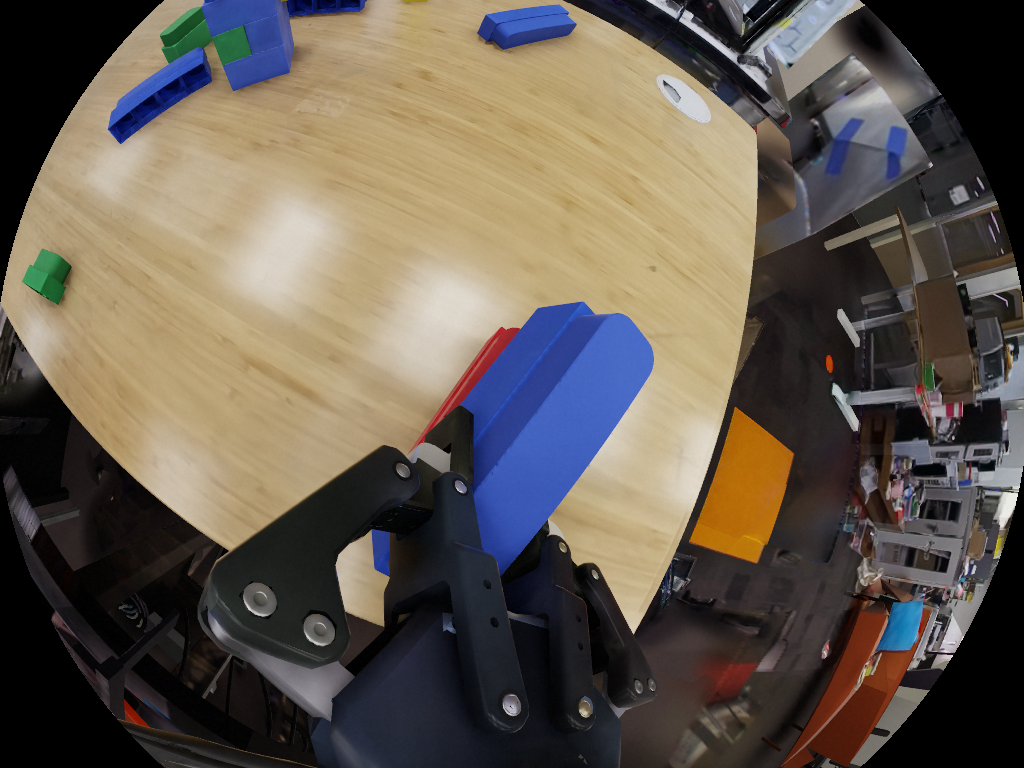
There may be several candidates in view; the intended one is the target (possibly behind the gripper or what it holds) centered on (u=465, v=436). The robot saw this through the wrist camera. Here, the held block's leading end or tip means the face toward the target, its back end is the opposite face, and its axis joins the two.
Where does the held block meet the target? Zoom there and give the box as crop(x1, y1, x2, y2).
crop(230, 240, 630, 640)
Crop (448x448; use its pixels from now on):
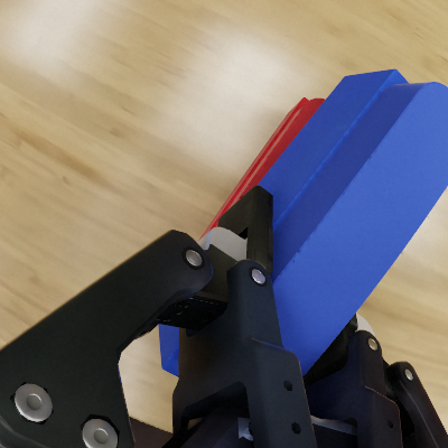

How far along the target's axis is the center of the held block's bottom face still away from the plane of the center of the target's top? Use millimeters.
Hard to tell from nearly end-on: probably 10 to 29 mm. A side view would settle it.
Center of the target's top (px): x=263, y=219
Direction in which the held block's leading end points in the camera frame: [-0.38, -0.12, 0.92]

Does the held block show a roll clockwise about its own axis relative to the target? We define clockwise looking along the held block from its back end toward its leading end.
Yes

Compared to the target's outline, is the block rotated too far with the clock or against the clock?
with

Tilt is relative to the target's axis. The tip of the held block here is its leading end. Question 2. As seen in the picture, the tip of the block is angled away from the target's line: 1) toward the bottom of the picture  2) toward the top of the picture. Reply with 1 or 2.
2

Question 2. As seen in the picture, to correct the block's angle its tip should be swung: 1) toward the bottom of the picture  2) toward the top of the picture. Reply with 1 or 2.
1

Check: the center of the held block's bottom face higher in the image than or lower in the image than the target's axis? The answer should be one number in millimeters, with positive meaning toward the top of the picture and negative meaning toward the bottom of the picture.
+2

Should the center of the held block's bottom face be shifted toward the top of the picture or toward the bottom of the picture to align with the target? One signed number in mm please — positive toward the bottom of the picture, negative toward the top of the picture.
+2
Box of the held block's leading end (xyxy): [156, 74, 392, 349]

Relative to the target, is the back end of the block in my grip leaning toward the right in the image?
Yes
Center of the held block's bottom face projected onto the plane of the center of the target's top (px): x=273, y=215
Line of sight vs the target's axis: 9°
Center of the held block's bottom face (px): x=278, y=217
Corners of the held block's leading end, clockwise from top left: x=345, y=74, x=392, y=123, x=217, y=349, x=156, y=315
